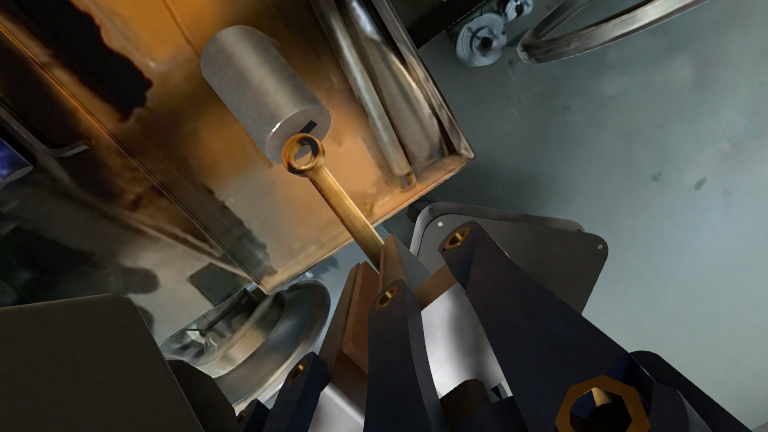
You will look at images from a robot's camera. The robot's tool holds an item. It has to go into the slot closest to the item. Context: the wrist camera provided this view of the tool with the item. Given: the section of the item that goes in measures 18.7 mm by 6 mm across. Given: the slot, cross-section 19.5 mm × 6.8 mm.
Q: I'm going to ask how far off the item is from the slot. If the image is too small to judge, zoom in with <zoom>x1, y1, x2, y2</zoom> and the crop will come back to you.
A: <zoom>210, 120, 400, 310</zoom>
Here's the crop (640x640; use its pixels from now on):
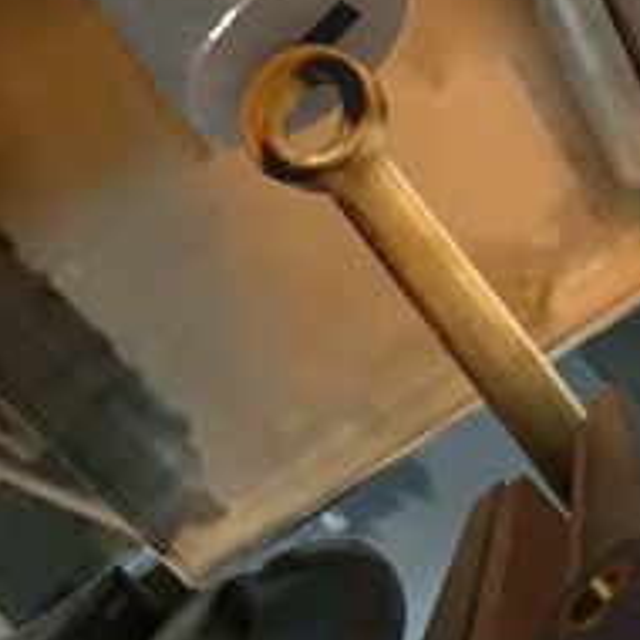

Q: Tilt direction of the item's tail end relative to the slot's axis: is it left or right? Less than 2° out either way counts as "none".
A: none

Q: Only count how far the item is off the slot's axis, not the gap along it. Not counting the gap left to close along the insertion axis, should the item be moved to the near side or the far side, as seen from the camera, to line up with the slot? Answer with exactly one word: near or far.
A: far

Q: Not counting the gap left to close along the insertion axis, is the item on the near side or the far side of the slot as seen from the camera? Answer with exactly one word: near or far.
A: near

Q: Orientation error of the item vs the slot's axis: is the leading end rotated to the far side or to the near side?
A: Far side

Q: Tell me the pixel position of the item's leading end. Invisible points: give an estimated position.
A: (277, 72)

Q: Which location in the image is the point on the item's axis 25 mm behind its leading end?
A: (379, 203)

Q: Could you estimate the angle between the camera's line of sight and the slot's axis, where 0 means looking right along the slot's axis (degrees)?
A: 59.7

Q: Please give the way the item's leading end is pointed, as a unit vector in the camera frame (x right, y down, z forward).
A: [-0.60, -0.74, 0.29]

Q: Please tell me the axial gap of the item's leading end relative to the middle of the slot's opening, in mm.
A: 1.1

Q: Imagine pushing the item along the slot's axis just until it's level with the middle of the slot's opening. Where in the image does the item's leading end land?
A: (272, 66)
